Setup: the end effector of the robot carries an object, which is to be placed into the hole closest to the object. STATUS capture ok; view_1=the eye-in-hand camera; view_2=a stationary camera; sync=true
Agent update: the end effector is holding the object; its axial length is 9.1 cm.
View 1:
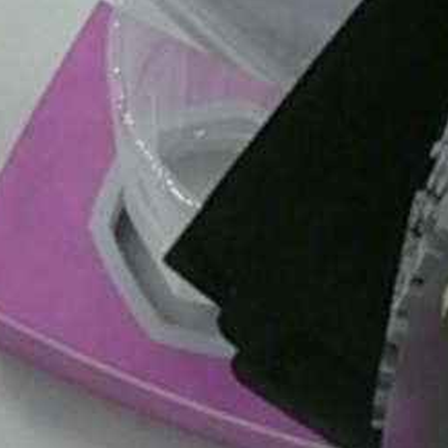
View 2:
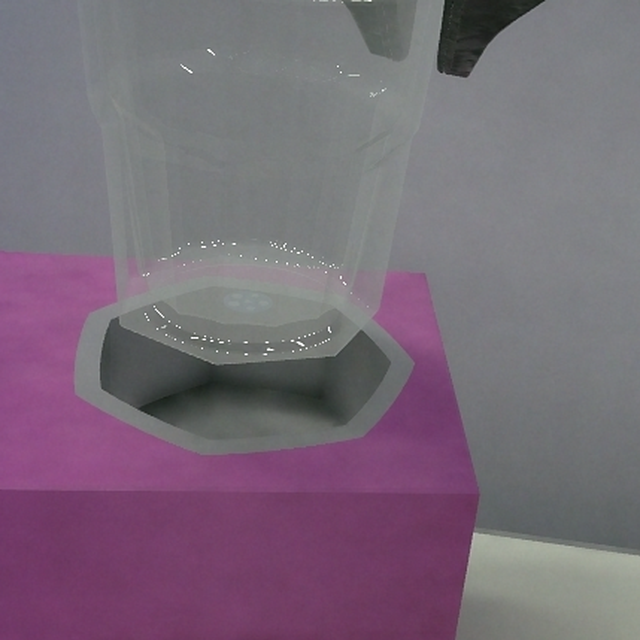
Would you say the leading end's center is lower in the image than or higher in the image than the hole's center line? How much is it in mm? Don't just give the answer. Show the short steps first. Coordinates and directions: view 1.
Leading end at [238, 210], hole at [229, 225]
Gap along the axis ≈ 14.7 mm
Pushed straight in, it lands at [230, 222]
Its miss has a component of 2.9 px toward the top of the picture
Scale that way ≈ 3.03 px/mm
Offset = 2.9 / 3.03 = 1.0 mm
So: higher, 1.0 mm
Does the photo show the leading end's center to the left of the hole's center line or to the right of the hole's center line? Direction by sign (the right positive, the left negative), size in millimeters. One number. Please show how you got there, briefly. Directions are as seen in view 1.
Leading end at [238, 210], hole at [229, 225]
Gap along the axis ≈ 14.7 mm
Pushed straight in, it lands at [230, 222]
Its miss has a component of 0.1 px to the right
Scale that way ≈ 3.17 px/mm
Offset = 0.1 / 3.17 = 0.0 mm
So: 0.0
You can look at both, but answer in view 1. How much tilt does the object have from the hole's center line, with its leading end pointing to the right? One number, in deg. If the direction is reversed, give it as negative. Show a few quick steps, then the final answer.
Leading end at [238, 210]
10 mm back along its center line: [244, 199]
If it were straight, that would be at [244, 201]
The difference has a component of 0.2 px to the right
At about 3.49 px/mm, that's 0.2 / 3.49 = 0.1 mm
Its tail end leans asin(0.1 / 10) = 1° that way, so its leading end points to the left
So: -1
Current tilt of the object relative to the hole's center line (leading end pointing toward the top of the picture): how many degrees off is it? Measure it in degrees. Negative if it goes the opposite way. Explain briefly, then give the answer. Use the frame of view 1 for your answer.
Leading end at [238, 210]
10 mm back along its center line: [244, 199]
If it were straight, that would be at [244, 201]
The difference has a component of 2.3 px toward the top of the picture
At about 3.32 px/mm, that's 2.3 / 3.32 = 0.7 mm
Its tail end leans asin(0.7 / 10) = 4° that way, so its leading end points toward the bottom of the picture
So: -4
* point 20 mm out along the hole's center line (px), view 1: [240, 208]
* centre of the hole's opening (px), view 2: [245, 357]
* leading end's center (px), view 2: [247, 306]
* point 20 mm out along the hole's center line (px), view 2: [249, 290]
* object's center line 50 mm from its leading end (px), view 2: [257, 120]
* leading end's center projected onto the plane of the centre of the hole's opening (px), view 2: [244, 355]
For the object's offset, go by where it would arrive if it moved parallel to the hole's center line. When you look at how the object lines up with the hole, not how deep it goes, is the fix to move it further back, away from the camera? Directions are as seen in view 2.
No
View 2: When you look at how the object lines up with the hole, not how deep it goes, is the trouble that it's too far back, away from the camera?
Yes
